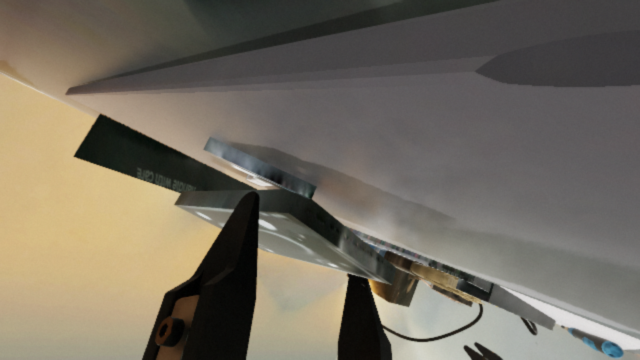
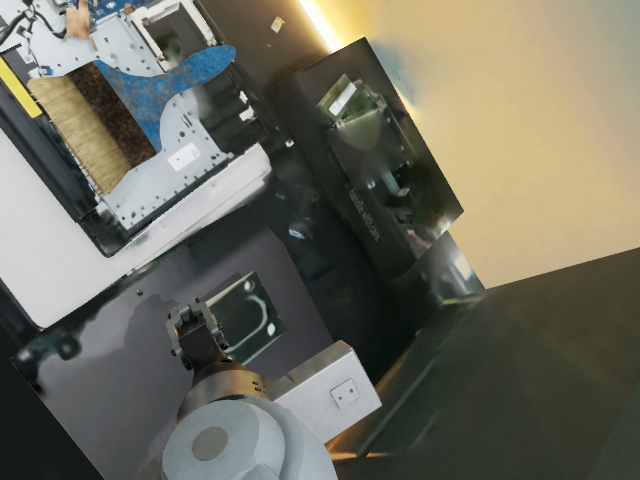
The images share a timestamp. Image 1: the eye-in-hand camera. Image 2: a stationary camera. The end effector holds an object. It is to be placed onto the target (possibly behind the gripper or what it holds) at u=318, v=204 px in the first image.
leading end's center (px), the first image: (278, 224)
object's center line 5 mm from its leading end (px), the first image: (273, 234)
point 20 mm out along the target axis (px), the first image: (301, 242)
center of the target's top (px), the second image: (210, 330)
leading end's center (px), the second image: (231, 329)
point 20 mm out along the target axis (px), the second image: (219, 326)
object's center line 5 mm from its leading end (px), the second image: (233, 329)
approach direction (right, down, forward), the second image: [-0.56, 0.26, 0.79]
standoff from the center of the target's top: 17 mm
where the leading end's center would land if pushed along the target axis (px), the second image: (223, 332)
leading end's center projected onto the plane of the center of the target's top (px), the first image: (292, 193)

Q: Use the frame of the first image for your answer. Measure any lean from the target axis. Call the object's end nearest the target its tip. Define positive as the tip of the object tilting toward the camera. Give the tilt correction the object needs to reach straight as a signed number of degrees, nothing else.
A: 14

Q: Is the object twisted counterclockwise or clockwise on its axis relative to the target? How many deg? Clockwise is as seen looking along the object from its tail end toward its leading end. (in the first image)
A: counterclockwise, 4°

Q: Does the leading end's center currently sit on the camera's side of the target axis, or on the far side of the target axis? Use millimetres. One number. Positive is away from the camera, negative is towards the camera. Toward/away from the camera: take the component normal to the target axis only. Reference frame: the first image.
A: 1

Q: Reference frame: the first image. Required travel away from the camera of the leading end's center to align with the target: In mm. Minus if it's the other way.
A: -1

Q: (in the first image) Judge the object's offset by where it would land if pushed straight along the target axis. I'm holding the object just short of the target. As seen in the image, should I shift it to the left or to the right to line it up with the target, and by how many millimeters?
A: To the right, 14 mm

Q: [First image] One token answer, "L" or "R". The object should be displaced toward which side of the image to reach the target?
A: R

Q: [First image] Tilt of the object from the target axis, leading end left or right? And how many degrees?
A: left, 1°
